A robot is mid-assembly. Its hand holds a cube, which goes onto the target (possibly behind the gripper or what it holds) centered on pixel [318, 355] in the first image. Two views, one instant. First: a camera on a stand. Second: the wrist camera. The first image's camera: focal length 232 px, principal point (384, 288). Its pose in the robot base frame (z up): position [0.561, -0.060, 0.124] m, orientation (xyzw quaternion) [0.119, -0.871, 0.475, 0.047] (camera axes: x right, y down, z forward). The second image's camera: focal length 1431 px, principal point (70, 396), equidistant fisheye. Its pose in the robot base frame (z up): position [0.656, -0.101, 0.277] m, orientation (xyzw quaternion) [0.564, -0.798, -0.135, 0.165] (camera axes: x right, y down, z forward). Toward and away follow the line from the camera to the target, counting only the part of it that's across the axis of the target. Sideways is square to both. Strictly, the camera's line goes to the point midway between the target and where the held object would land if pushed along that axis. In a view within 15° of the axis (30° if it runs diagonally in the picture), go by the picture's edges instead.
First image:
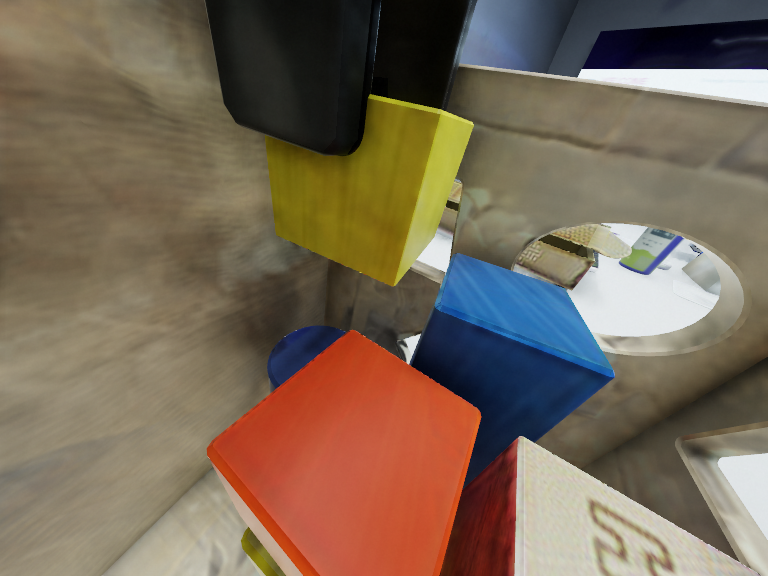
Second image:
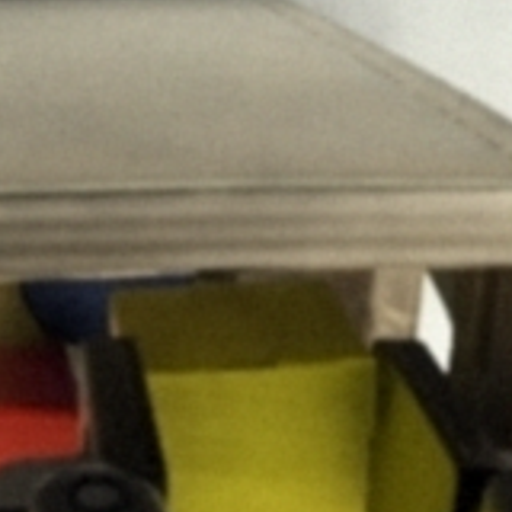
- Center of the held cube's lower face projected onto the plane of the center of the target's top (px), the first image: (348, 342)
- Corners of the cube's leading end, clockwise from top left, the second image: (109, 289), (328, 277), (322, 470), (116, 483)
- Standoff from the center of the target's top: 0.0382 m
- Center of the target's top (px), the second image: (107, 268)
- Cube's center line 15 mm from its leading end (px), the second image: (236, 432)
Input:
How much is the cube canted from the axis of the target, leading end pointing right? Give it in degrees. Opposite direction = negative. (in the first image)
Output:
1
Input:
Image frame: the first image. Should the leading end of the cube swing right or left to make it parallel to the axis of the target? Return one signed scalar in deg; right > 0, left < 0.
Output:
-1
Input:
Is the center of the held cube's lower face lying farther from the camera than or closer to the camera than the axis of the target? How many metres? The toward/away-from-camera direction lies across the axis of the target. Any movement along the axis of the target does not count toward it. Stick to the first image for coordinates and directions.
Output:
0.0065 m farther
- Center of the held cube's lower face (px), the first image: (364, 237)
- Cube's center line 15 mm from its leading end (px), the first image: (374, 173)
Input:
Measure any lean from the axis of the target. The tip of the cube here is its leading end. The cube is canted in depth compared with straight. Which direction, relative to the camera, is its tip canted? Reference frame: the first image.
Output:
Away from the camera
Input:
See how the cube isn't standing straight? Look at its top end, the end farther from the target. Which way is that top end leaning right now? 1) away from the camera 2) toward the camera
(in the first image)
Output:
2
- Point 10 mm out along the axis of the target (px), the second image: (116, 289)
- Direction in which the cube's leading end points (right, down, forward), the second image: [-0.04, -0.42, 0.91]
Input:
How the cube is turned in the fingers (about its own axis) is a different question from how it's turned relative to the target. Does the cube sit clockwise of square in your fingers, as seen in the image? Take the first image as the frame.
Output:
No
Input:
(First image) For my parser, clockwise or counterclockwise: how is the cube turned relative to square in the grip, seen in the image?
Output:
counterclockwise
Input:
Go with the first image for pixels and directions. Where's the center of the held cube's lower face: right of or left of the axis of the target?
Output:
Right
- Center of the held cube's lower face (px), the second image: (220, 383)
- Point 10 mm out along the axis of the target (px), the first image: (320, 333)
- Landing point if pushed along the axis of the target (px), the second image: (170, 289)
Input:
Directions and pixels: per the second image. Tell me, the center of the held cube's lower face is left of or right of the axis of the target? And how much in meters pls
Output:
0.0076 m right
